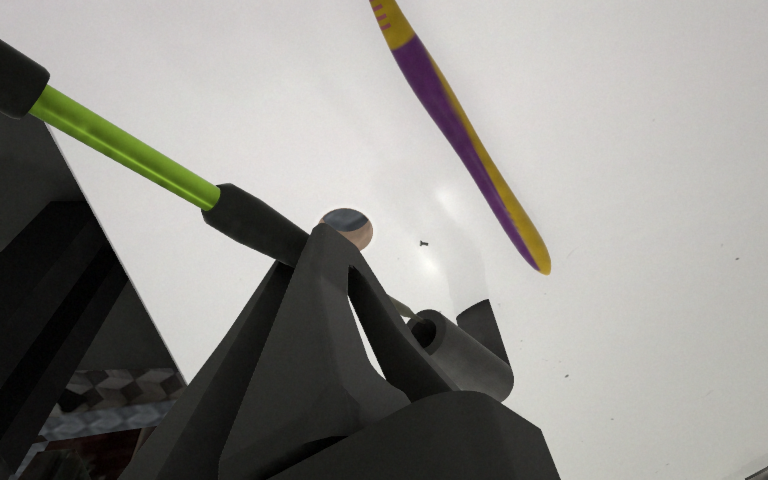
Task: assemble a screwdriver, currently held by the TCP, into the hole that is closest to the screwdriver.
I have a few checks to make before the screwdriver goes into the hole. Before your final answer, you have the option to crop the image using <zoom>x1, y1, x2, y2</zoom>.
<zoom>380, 260, 480, 360</zoom>
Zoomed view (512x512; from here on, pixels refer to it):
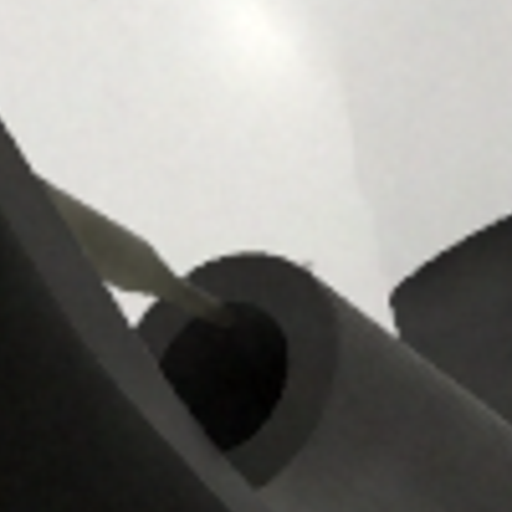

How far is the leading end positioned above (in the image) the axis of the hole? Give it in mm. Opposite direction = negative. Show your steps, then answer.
Leading end at (232, 323), hole at (219, 378)
Gap along the axis ≈ 1.8 mm
Pushed straight in, it lands at (247, 334)
Its miss has a component of 52.6 px up in the image
Scale that way ≈ 15.27 px/mm
Offset = 52.6 / 15.27 = 3.4 mm
=> +3.4

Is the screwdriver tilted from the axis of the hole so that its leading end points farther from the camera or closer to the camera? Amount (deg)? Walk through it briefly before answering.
If it were straight, the screwdriver would be seen about 42° from end-on
It's seen about 37° from end-on
Its tail end leans 42 - 37 = 5° closer to the camera, so its leading end points farther from the camera
=> 5° farther

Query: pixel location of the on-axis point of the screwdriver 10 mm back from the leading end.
(148, 274)

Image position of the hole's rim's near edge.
(271, 415)

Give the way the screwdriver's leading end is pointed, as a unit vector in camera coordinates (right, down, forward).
[0.59, 0.42, 0.69]

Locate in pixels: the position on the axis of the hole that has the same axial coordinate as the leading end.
(204, 367)
